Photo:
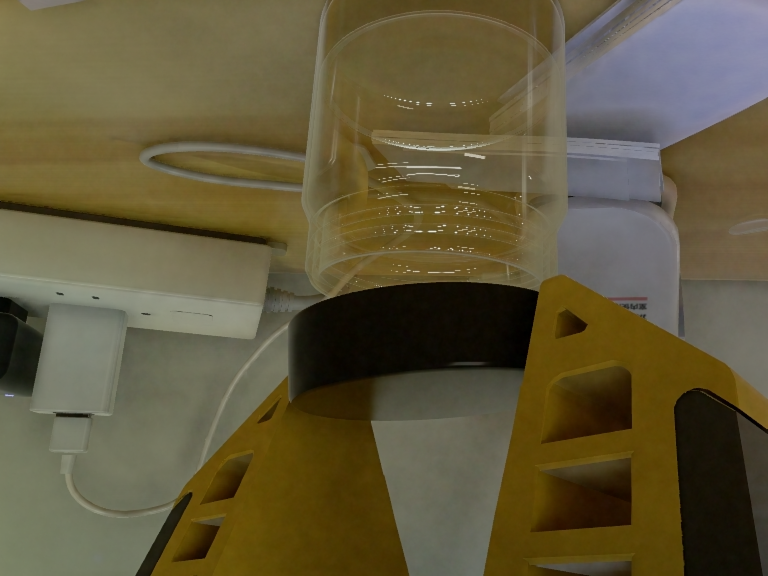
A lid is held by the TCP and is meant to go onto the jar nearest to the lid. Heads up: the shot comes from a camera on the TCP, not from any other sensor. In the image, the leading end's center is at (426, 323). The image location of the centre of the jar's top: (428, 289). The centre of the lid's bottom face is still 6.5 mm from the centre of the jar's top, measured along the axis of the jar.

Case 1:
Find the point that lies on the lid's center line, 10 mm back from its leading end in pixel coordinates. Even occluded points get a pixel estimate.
(431, 378)

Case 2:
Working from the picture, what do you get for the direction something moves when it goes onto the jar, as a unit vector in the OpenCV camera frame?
[0.06, -0.96, 0.27]

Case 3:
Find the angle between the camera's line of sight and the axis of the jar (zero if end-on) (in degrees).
74°

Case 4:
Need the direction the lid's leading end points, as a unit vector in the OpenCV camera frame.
[-0.06, -0.94, 0.34]

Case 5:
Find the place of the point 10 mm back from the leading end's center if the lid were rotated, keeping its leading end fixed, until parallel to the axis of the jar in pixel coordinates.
(424, 379)

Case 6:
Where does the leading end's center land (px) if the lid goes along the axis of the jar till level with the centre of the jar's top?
(428, 288)

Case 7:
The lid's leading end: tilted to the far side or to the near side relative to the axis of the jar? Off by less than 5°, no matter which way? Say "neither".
neither

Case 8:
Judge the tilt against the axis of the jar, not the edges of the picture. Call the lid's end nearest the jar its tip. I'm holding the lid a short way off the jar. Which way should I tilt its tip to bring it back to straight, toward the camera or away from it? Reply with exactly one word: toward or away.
toward

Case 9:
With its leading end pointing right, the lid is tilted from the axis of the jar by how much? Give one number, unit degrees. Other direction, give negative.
-7

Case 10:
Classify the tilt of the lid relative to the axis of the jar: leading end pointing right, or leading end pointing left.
Left
